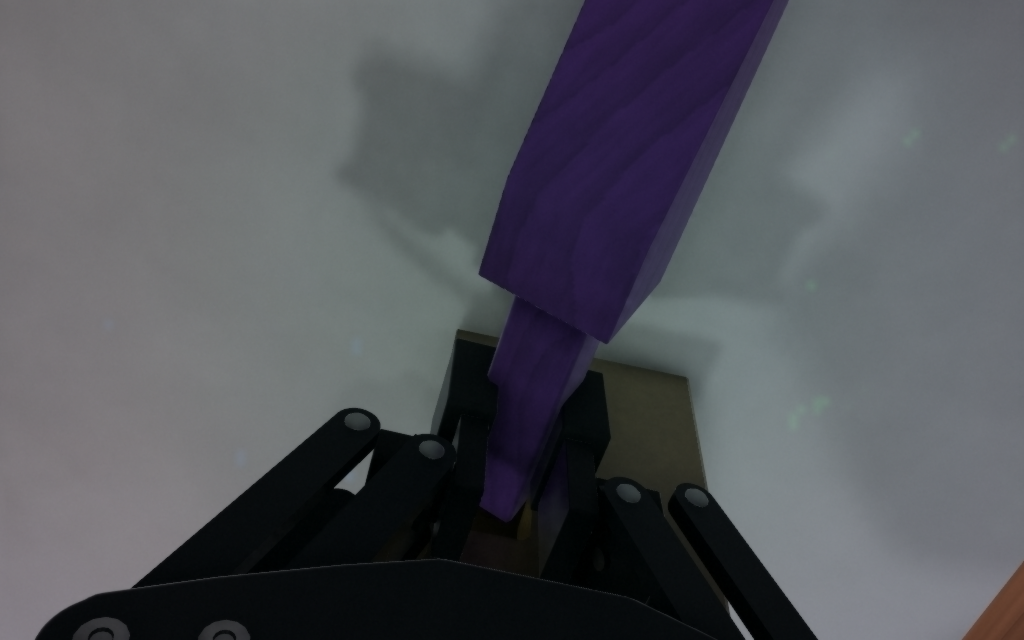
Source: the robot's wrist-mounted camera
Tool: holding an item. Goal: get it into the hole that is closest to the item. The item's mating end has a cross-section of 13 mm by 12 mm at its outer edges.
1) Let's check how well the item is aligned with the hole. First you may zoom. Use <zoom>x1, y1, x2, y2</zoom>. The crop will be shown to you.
<zoom>280, 250, 670, 640</zoom>
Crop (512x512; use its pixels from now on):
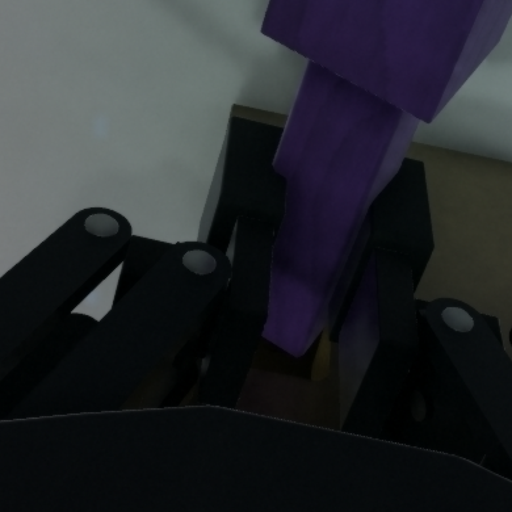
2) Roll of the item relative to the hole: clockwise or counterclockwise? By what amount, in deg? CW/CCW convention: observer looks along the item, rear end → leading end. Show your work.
Across its leading end, its midline runs from (243, 287) to (320, 334)
Matched to the hole, that would run from (237, 299) to (325, 321)
So it's rolled about 24° clockwise
So: Clockwise, 24°
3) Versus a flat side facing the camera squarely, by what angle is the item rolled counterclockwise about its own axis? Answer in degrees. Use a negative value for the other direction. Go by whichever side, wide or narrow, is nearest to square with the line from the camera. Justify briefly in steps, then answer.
Across its leading end, its midline runs from (243, 287) to (320, 334)
Square to the camera, that would run from (239, 293) to (324, 327)
So it's rolled about 14° clockwise
So: -14
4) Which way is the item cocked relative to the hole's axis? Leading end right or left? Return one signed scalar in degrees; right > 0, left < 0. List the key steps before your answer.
Leading end at (281, 310)
30 mm back along its center line: (348, 137)
If it were straight, that would be at (332, 134)
The difference has a component of 16.2 px right
At about 8.61 px/mm, that's 16.2 / 8.61 = 1.9 mm
Its rear end leans asin(1.9 / 30) = 4° that way, so its leading end points left
So: -4
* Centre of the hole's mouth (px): (277, 325)
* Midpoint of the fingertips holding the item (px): (309, 179)
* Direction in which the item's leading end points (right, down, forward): [-0.27, 0.78, 0.56]
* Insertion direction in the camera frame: [-0.21, 0.80, 0.57]
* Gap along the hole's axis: 2.7 mm
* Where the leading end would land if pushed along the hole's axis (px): (277, 324)
